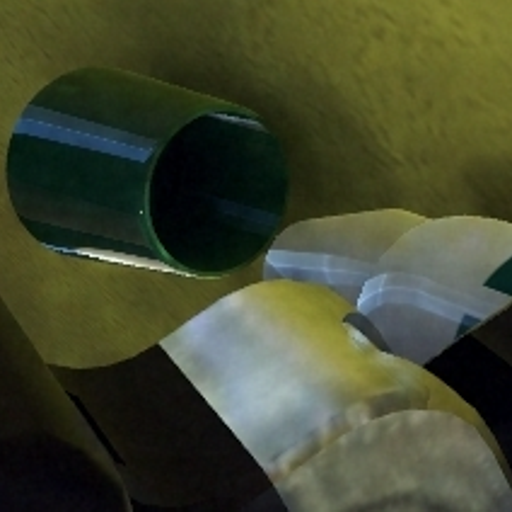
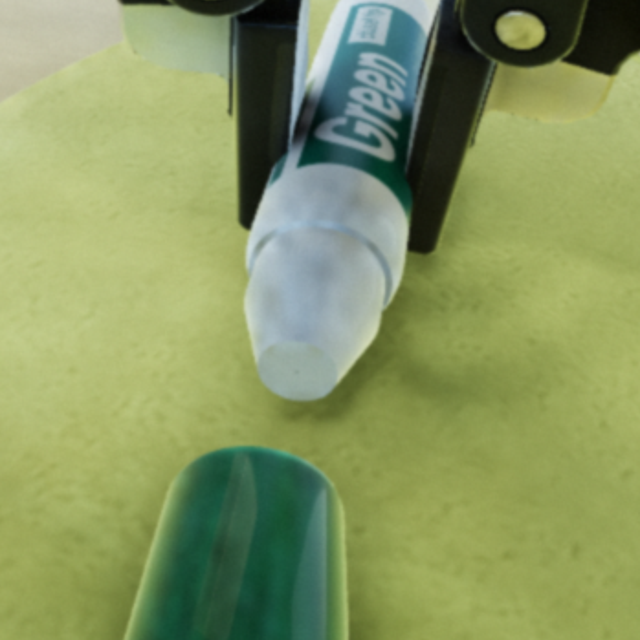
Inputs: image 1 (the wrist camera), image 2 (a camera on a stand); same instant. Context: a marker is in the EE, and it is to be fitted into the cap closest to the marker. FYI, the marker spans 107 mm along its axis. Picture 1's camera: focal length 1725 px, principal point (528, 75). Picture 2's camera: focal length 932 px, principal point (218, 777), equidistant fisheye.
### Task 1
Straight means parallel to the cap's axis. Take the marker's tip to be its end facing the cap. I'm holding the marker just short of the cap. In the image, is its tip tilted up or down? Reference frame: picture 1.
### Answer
Up
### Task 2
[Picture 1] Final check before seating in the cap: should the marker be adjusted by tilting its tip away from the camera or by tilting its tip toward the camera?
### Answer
It should be adjusted by tilting its tip 3° away from the camera.
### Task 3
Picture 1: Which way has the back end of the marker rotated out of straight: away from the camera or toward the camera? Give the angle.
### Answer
Away from the camera, 3°
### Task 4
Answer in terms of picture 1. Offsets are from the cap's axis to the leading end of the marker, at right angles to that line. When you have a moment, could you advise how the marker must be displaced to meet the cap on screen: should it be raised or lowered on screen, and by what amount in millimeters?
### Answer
Raised, 4.5 mm
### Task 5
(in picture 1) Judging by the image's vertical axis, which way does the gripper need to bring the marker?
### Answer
Up
